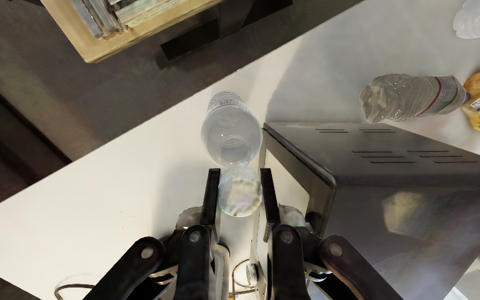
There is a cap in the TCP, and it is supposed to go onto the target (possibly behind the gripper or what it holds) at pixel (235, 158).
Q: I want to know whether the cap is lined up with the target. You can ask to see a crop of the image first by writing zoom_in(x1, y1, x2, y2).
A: zoom_in(190, 100, 290, 200)
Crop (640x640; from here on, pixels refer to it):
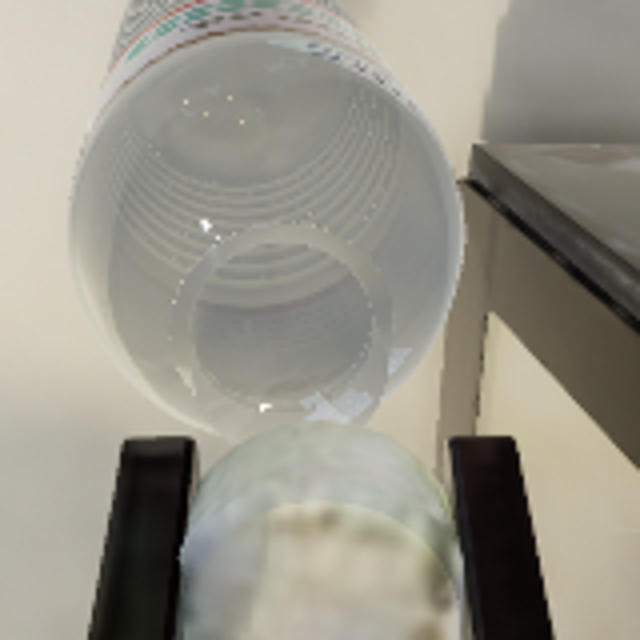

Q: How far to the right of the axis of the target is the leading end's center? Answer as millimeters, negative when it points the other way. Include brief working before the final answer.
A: Leading end at [318, 548], target at [291, 375]
Gap along the axis ≈ 33.9 mm
Pushed straight on, it lands at [290, 390]
Its miss has a component of 2.7 px to the left
Scale that way ≈ 8.12 px/mm
Offset = 2.7 / 8.12 = 0.3 mm
Final answer: -0.3

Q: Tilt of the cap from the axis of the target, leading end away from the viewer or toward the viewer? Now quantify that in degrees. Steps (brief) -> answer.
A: Leading end at [318, 548]
10 mm back along its center line: [320, 602]
If it were straight, that would be at [330, 612]
The difference has a component of 10.9 px toward the viewer
At about 9.01 px/mm, that's 10.9 / 9.01 = 1.2 mm
Its tail end leans asin(1.2 / 10) = 7° that way, so its leading end points away from the viewer
Final answer: away, 7°

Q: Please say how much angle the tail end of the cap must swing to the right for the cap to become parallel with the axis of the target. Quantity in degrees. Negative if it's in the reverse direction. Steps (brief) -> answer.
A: Leading end at [318, 548]
10 mm back along its center line: [320, 602]
If it were straight, that would be at [330, 612]
The difference has a component of 8.3 px to the left
At about 11.13 px/mm, that's 8.3 / 11.13 = 0.7 mm
Its tail end leans asin(0.7 / 10) = 4° that way, so its leading end points to the right
Final answer: 4

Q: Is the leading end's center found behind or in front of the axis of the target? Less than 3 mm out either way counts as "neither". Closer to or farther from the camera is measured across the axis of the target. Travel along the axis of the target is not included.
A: neither
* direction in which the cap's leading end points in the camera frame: [-0.01, -0.30, 0.95]
